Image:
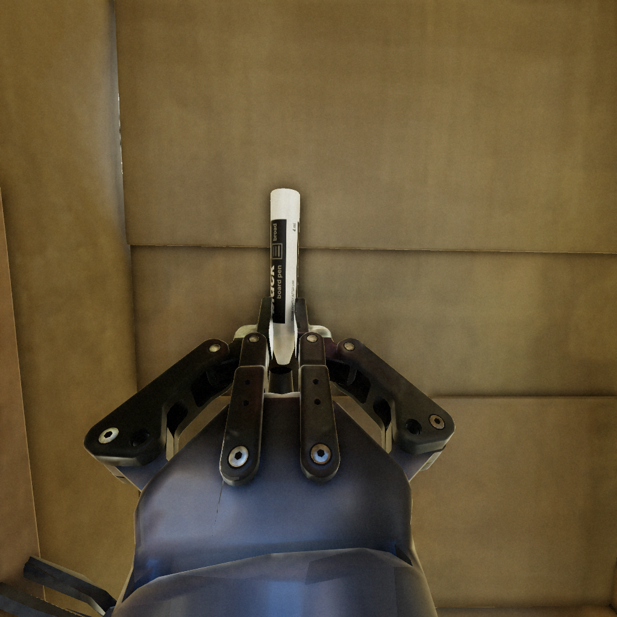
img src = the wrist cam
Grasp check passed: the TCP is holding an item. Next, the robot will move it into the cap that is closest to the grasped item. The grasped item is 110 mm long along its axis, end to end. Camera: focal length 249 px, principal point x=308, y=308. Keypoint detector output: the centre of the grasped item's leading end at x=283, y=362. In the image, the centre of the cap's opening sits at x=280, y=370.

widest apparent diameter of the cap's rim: 21 px
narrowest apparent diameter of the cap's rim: 7 px
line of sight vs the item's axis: 71°
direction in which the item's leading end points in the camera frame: [-0.02, 0.99, 0.12]
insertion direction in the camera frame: [-0.02, 0.99, 0.10]
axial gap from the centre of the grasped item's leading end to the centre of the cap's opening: 4.7 mm
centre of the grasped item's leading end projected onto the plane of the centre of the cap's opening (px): x=283, y=369
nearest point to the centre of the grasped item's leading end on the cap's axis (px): x=280, y=363
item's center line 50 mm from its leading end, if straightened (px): x=283, y=288
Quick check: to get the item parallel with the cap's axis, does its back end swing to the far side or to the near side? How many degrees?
far side, 1°
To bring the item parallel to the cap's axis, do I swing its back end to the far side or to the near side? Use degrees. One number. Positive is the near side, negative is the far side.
-1
